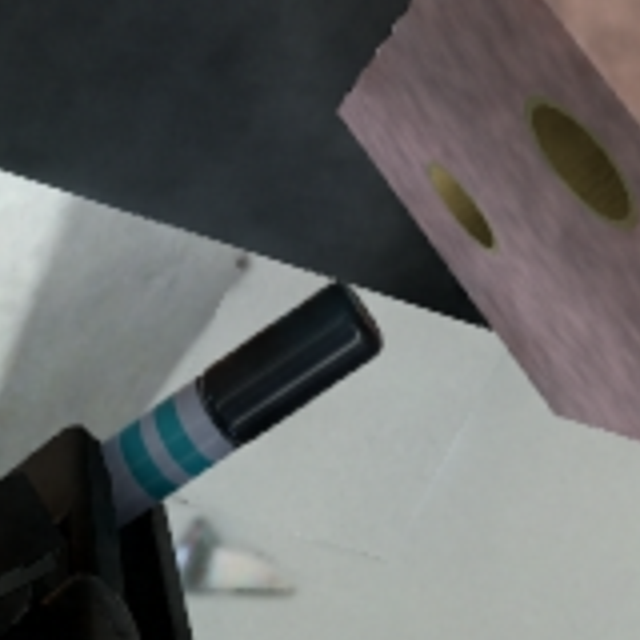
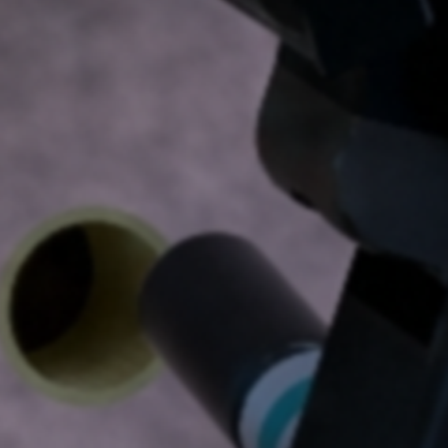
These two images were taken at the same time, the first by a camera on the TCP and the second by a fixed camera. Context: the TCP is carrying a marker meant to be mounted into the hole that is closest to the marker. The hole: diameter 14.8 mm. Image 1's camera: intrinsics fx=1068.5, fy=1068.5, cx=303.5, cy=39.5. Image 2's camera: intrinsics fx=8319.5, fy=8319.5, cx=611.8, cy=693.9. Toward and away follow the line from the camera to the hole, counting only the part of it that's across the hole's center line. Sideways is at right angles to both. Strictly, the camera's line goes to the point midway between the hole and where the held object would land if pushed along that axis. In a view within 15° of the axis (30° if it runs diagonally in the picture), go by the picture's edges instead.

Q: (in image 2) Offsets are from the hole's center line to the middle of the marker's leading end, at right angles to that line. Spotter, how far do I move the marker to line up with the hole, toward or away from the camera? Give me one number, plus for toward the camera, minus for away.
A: +1 mm

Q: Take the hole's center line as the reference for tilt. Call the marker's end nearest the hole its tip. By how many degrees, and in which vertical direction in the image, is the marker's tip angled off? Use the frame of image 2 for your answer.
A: 13.3° up

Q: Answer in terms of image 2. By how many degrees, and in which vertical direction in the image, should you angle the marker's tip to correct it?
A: 13.3° down

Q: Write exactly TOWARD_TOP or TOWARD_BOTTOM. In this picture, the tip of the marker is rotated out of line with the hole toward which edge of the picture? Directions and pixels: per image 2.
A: TOWARD_TOP

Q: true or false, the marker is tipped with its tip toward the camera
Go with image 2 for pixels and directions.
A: true

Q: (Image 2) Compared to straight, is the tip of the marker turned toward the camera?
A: Yes

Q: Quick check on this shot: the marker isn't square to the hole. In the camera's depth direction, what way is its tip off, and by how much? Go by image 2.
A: Toward the camera, 8.6°

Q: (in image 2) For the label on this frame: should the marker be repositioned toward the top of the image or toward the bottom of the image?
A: Bottom

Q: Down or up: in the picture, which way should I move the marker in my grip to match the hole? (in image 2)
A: down
